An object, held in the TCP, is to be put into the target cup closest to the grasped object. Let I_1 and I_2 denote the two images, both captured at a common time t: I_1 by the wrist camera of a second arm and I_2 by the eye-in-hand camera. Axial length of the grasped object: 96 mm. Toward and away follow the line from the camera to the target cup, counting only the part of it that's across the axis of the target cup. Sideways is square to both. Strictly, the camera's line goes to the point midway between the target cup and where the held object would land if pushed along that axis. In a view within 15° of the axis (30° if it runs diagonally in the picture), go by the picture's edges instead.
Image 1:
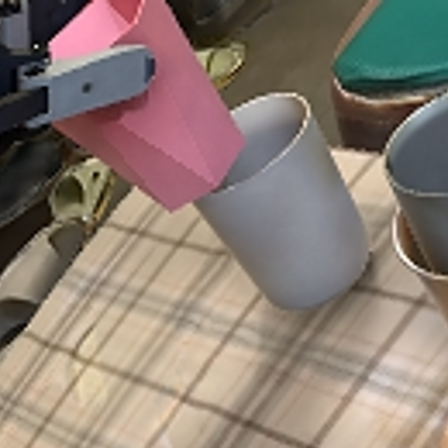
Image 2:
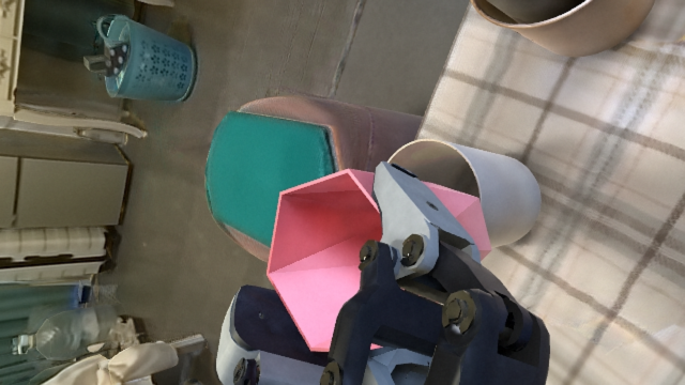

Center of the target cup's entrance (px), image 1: (242, 142)
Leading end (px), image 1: (199, 166)
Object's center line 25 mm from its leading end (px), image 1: (171, 135)
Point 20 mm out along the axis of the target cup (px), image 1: (225, 113)
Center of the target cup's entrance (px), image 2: (423, 200)
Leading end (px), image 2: (443, 231)
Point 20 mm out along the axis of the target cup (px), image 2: (403, 200)
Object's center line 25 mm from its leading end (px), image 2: (421, 237)
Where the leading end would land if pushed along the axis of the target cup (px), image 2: (448, 230)
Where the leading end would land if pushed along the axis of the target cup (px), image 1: (203, 173)
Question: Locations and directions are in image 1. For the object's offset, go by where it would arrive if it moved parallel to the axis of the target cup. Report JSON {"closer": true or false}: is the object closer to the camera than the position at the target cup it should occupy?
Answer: {"closer": true}
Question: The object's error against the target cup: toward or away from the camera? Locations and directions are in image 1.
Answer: Toward
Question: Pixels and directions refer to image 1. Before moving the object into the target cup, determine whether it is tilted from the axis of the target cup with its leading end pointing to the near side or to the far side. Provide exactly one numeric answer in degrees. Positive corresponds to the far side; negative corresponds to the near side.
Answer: 2
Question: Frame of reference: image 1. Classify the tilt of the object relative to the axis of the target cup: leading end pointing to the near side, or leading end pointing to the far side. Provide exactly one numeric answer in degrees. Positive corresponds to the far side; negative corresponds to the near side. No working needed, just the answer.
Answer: 2
